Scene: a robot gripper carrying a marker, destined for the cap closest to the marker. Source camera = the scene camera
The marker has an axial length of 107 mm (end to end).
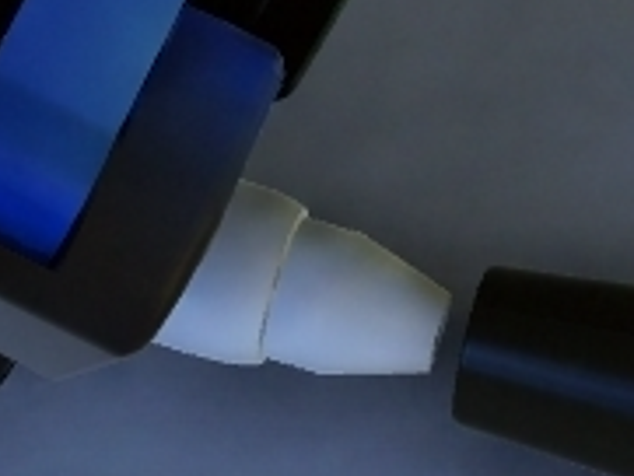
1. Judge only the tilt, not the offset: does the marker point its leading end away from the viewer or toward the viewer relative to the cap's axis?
away
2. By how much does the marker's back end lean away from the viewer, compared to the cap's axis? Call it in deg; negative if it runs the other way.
-3.3
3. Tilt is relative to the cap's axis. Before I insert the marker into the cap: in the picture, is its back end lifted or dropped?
Lifted
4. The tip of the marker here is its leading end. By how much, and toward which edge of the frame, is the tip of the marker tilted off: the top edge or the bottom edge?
3.4° toward the bottom edge
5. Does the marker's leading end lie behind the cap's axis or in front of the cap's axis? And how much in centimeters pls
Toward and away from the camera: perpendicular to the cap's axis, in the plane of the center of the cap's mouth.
Hard to tell from this view: probably between 1.3 cm in front and 0.0 cm. I'd look again from closer, or from another side.
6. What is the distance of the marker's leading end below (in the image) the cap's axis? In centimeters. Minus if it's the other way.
0.0
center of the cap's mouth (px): (472, 343)
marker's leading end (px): (440, 333)
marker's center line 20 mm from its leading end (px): (245, 275)
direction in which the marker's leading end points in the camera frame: [0.95, 0.28, -0.14]
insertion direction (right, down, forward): [0.96, 0.21, -0.20]
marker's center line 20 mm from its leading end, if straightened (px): (244, 287)
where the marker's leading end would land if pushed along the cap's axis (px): (470, 340)
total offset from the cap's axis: 0.2 cm
